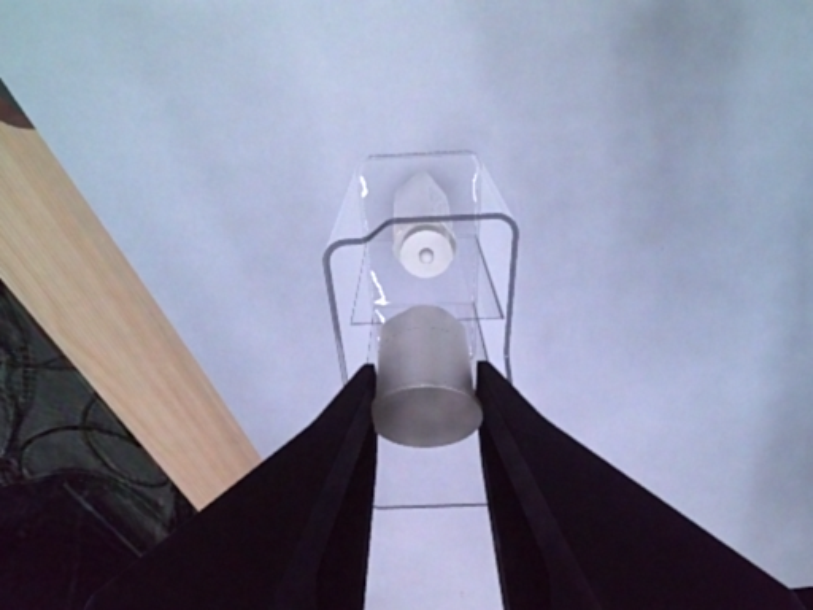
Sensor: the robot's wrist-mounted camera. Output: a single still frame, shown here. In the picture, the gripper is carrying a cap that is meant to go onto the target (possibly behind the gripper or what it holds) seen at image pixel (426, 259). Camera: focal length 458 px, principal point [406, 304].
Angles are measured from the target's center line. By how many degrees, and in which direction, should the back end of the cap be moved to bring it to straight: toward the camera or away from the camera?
12.4°, toward the camera
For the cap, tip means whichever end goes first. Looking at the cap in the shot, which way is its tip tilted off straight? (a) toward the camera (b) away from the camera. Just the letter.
a
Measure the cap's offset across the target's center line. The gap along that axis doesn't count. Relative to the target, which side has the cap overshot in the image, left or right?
Left
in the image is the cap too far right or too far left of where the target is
too far left
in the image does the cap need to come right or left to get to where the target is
right
